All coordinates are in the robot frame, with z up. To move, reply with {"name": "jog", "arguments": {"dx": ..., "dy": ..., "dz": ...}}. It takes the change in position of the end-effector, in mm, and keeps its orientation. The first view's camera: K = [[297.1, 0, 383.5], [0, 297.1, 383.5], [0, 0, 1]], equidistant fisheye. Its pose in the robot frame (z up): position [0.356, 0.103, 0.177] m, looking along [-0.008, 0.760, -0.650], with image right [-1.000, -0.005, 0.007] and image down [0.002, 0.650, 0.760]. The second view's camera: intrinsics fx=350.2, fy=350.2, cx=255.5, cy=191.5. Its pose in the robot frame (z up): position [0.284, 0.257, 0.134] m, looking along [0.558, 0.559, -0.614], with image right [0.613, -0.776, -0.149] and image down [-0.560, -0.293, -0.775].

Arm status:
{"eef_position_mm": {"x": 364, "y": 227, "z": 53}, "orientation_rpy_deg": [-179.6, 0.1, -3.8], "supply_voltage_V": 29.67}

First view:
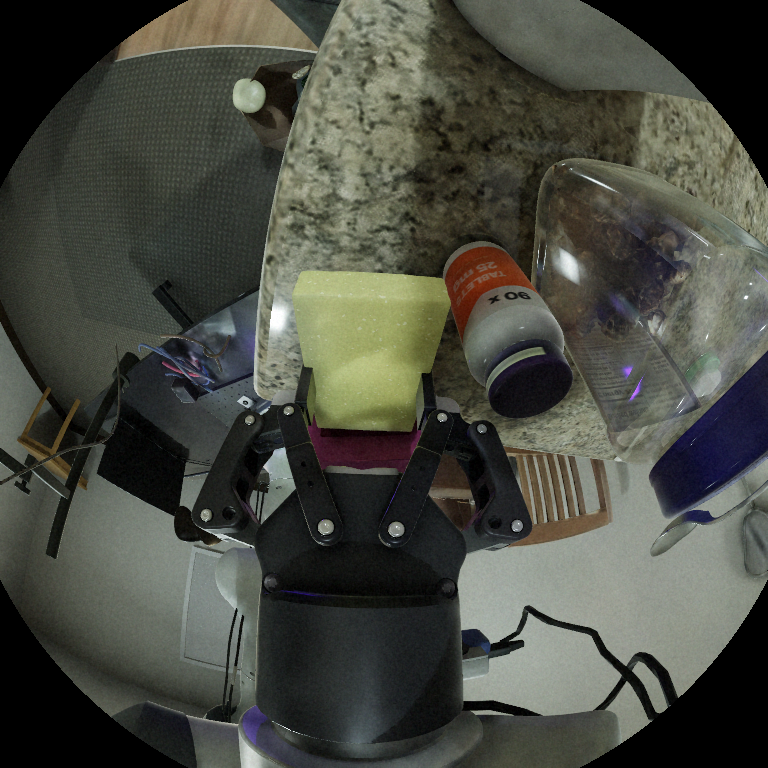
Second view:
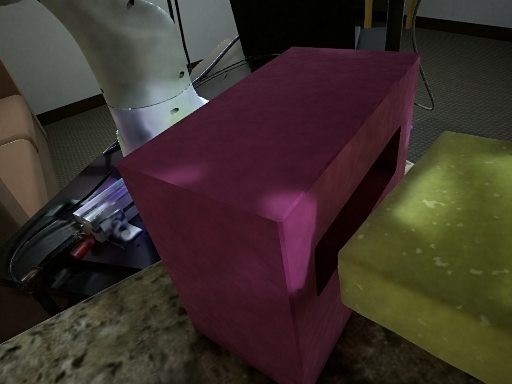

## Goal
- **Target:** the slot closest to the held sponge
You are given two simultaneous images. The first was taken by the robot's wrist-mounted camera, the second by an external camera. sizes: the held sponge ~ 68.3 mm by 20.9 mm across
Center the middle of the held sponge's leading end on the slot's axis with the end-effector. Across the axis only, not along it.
{"name": "jog", "arguments": {"dx": 1, "dy": 0, "dz": -2}}
